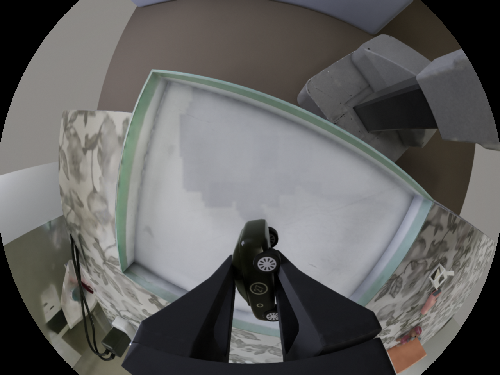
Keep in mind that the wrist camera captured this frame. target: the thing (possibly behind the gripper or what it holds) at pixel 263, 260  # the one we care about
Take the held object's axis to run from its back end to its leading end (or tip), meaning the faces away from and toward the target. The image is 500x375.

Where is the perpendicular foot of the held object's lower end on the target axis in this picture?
[262, 276]

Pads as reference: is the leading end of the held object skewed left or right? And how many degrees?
right, 5 degrees

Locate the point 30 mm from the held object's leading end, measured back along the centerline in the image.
[265, 293]

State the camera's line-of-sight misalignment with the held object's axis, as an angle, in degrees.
37 degrees

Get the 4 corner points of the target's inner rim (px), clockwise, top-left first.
[148, 69], [433, 198], [324, 340], [119, 272]

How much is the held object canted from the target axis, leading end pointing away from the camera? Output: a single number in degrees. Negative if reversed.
1

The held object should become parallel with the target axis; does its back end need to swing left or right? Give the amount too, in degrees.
right, 1 degree

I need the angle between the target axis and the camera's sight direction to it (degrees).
37 degrees

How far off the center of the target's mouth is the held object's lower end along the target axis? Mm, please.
20 mm

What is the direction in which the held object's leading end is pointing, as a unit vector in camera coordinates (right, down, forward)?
[0.09, -0.21, 0.97]

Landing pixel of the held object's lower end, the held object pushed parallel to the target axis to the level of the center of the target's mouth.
[266, 247]

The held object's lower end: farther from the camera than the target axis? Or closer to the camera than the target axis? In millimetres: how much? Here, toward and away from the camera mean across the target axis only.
closer, 14 mm

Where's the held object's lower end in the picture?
[266, 262]

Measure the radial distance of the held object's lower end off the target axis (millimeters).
14 mm
